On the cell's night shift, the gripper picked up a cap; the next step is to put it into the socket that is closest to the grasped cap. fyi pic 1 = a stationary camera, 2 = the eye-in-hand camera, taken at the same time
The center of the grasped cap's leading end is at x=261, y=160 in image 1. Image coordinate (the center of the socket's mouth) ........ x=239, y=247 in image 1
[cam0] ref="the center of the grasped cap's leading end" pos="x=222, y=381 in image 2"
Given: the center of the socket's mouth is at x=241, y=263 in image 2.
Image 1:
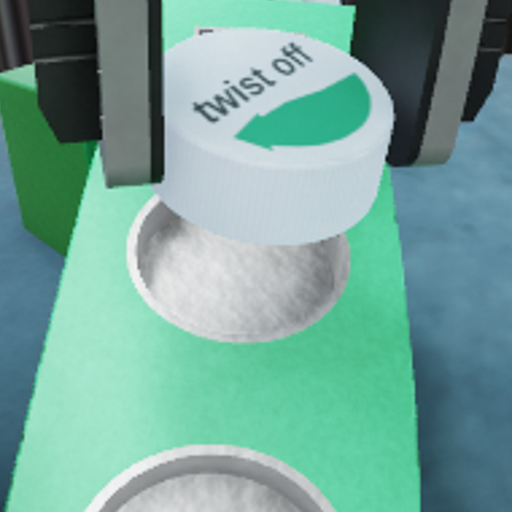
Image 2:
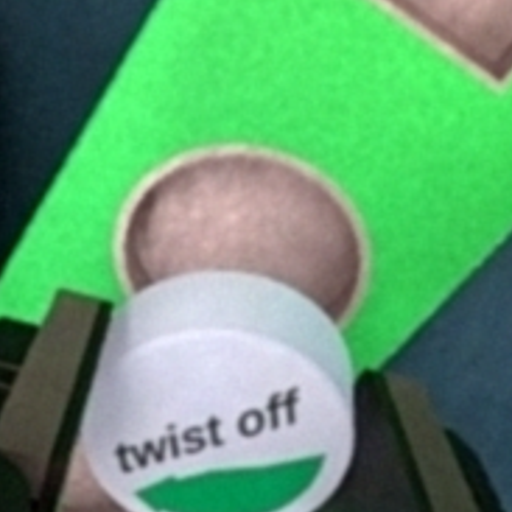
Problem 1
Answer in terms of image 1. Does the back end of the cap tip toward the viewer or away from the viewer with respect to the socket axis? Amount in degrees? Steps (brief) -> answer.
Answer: Leading end at x=261, y=160
10 mm back along its center line: x=270, y=100
If it were straight, that would be at x=266, y=103
The difference has a component of 3.4 px away from the viewer
At about 4.72 px/mm, that's 3.4 / 4.72 = 0.7 mm
Its back end leans asin(0.7 / 10) = 4° that way, so its leading end points toward the viewer
So: Away, 4 degrees
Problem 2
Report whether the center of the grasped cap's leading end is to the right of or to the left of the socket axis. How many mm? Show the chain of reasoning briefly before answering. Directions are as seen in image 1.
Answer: Leading end at x=261, y=160, socket at x=239, y=247
Gap along the axis ≈ 22.6 mm
Pushed straight in, it lands at x=250, y=262
Its miss has a component of 12.6 px to the right
Scale that way ≈ 6.09 px/mm
Offset = 12.6 / 6.09 = 2.1 mm
So: Right, 2.1 mm
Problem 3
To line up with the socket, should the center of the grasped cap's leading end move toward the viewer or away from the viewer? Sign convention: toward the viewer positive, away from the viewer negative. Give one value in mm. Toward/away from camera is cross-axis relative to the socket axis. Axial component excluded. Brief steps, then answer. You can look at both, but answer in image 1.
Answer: Image 1: leading end at x=261, y=160, socket at x=239, y=247
Image 2: leading end at x=222, y=381, socket at x=241, y=263
Let g be the gap along the axis, d the offset away from image 1's camera, and s the offset to the right in image 1
s ≈ 2.1 mm
In image 1 it looks 12.3 mm out along the axis: 0.64 g + 0.76 d - 0.01 s = 12.3
In image 2 it looks 15.1 mm out along the axis: 0.54 g - 0.77 d + 0.35 s = 15.1
Solving: g = 22.6 mm, d = -2.8 mm
So: -2.8
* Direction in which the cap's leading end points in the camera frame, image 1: [-0.02, 0.65, 0.76]
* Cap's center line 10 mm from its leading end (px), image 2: x=218, y=432
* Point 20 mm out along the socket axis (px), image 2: x=224, y=346
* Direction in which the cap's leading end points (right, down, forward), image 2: [0.00, -0.55, 0.83]
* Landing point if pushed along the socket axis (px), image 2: x=241, y=284
